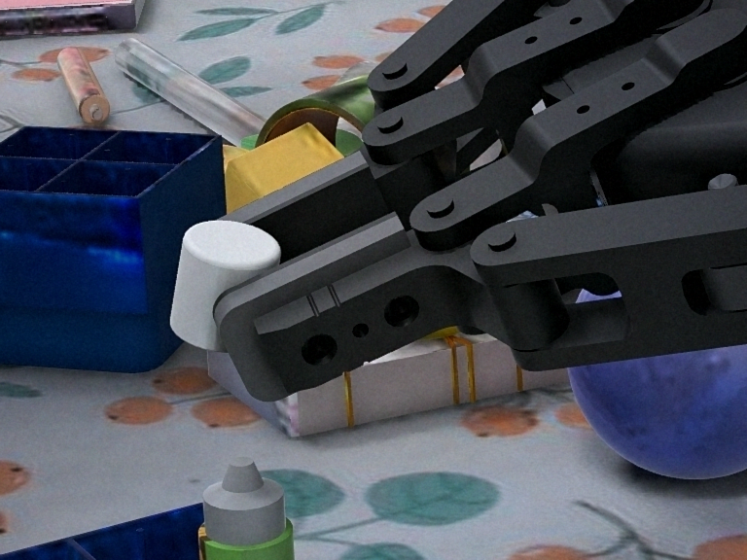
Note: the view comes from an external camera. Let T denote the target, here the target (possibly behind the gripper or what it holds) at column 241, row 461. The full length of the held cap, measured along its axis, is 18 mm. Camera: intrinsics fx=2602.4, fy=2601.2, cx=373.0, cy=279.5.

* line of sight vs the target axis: 66°

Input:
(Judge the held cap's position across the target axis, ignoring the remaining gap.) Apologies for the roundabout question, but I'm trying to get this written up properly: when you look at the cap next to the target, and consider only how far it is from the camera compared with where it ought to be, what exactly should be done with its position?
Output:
Move it closer to the camera

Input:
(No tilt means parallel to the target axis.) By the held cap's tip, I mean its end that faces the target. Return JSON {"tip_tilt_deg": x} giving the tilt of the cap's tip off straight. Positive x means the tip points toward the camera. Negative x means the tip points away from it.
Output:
{"tip_tilt_deg": -8}
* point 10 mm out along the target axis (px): [238, 412]
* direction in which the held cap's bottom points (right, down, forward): [-0.17, 0.88, 0.45]
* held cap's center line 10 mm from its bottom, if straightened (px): [214, 278]

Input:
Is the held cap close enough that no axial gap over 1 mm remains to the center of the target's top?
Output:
no
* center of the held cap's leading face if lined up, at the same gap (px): [233, 331]
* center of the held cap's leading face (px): [218, 329]
